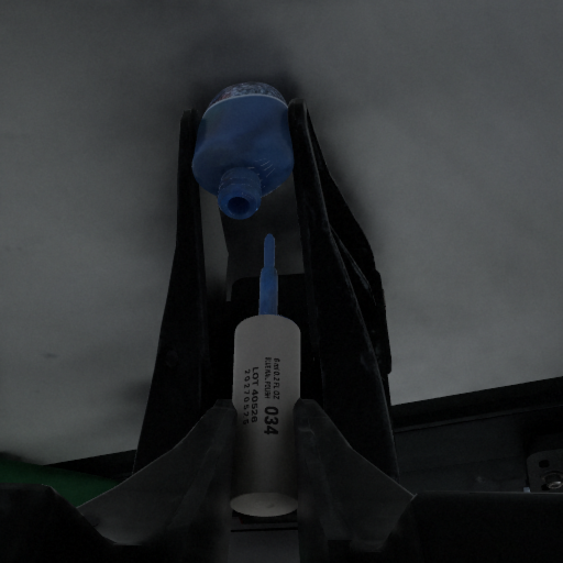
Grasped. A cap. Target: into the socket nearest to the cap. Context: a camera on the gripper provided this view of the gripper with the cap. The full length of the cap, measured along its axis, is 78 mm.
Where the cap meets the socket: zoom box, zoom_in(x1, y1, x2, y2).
zoom_in(220, 140, 380, 300)
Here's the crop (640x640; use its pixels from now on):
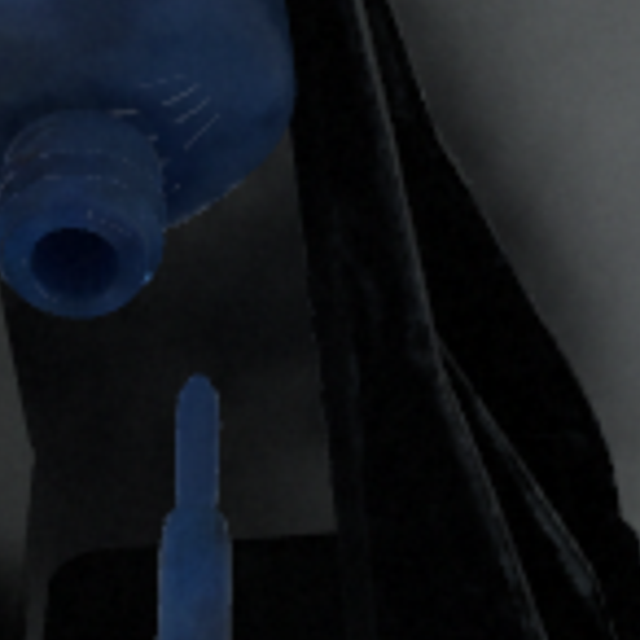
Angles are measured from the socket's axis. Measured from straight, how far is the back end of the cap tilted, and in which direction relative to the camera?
3.9°, away from the camera
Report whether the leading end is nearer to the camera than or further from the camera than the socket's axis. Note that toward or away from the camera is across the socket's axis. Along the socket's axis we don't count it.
Further
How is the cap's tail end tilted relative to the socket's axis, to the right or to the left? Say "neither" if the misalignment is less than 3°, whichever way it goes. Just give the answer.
neither
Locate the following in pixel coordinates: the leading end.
(198, 381)
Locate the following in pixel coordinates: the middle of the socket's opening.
(74, 263)
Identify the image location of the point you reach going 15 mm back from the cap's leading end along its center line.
(195, 540)
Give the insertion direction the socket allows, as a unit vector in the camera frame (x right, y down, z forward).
[0.01, -0.73, 0.68]
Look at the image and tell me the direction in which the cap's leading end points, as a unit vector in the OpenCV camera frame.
[0.00, -0.77, 0.63]
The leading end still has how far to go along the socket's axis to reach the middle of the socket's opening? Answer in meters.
0.0058 m
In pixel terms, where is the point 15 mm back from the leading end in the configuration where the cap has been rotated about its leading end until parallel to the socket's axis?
(194, 530)
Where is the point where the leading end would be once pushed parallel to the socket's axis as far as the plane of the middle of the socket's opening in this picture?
(200, 328)
